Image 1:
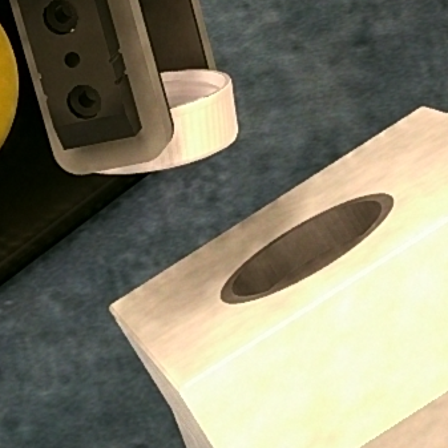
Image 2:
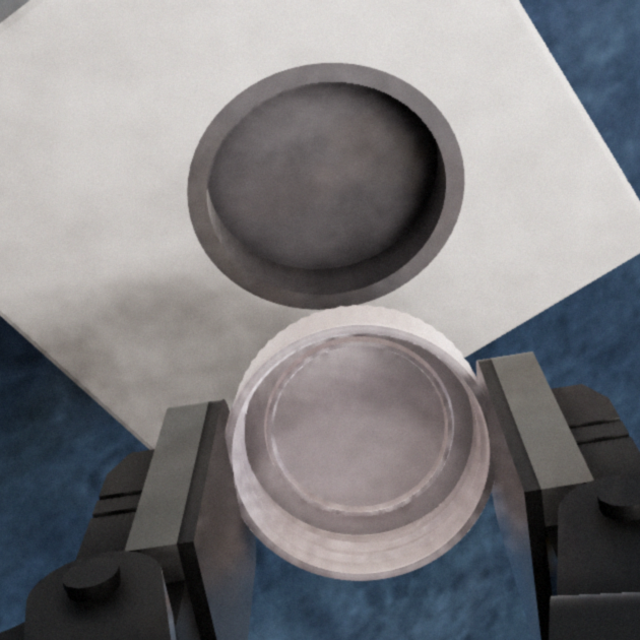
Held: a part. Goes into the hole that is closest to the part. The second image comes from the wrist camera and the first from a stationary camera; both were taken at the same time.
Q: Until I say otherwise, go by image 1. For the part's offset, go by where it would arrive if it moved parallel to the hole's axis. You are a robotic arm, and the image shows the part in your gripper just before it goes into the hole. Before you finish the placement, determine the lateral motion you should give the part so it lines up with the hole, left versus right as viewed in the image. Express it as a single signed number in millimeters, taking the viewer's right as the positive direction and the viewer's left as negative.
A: +14.6 mm
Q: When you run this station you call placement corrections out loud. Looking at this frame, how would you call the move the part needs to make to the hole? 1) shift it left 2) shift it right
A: 2
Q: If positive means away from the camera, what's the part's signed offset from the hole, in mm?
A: +6.9 mm
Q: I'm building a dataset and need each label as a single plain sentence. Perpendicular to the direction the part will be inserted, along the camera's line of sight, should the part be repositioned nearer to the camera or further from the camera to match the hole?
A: It should be repositioned nearer to the camera.
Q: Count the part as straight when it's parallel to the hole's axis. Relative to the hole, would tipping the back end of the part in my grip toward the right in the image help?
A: No
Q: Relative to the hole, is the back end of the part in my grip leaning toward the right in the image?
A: Yes
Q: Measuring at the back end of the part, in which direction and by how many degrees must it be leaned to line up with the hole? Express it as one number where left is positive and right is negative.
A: +20.4°
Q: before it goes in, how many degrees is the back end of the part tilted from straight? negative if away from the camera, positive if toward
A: +4.9°
